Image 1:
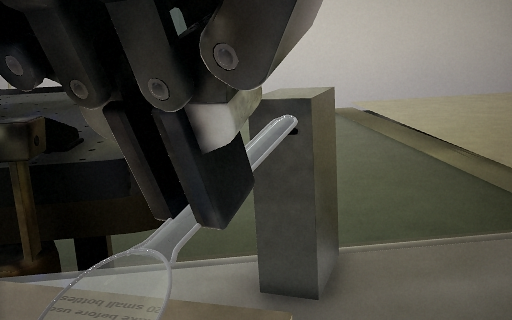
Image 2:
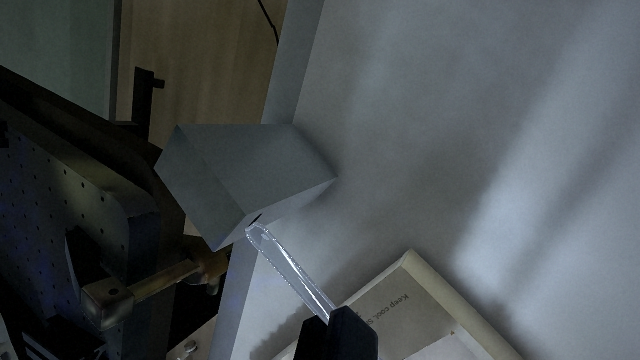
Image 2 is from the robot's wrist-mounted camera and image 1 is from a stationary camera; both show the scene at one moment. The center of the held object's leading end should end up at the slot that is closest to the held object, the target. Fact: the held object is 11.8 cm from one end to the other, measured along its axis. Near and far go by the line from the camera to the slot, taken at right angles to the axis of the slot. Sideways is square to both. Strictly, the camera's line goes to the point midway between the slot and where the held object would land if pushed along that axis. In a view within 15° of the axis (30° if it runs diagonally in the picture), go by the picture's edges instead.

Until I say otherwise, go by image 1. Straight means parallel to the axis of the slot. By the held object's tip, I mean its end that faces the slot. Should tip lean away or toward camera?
away

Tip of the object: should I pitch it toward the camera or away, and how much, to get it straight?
Away, 17°

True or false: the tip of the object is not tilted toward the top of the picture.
False

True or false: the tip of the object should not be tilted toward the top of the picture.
True

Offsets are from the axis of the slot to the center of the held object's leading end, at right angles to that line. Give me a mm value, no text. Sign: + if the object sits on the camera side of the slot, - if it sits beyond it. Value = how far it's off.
5.0

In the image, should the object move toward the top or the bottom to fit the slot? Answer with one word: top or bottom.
bottom
